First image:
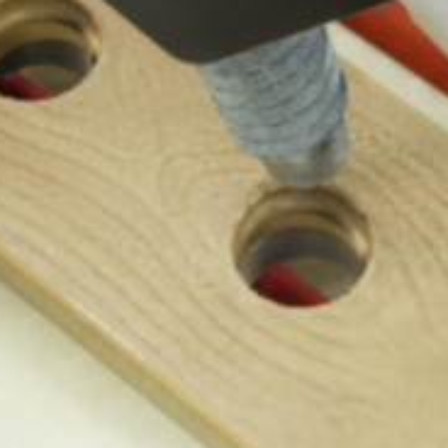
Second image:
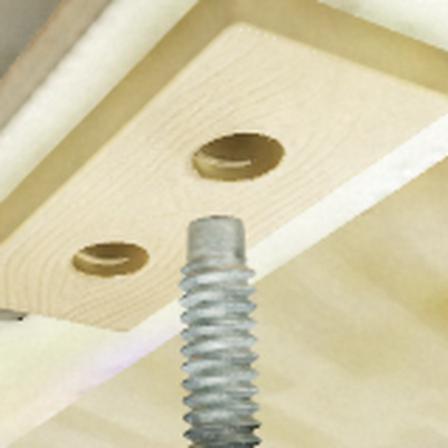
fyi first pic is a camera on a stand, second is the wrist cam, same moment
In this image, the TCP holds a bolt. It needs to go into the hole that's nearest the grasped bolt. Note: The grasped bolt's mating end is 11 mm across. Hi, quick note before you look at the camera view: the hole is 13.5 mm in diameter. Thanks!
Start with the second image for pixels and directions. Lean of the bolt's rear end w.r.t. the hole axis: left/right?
Left
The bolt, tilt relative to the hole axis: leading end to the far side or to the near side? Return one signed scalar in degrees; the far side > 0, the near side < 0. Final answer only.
-14.6
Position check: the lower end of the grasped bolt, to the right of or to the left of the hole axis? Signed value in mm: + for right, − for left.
-4
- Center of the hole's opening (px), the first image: (301, 244)
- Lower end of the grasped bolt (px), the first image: (308, 154)
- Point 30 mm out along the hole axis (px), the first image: (302, 71)
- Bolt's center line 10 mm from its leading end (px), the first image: (280, 91)
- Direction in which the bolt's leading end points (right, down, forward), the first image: [0.25, 0.41, 0.88]
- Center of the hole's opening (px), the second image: (238, 159)
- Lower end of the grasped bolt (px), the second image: (215, 221)
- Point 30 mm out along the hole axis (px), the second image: (255, 344)
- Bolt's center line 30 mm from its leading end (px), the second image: (222, 425)
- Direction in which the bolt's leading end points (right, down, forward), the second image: [-0.02, -1.00, 0.08]
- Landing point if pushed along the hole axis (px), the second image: (210, 160)
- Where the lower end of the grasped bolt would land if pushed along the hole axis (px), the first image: (307, 207)
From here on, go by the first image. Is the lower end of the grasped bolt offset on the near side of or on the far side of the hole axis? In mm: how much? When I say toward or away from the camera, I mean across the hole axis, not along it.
Far side, 4 mm
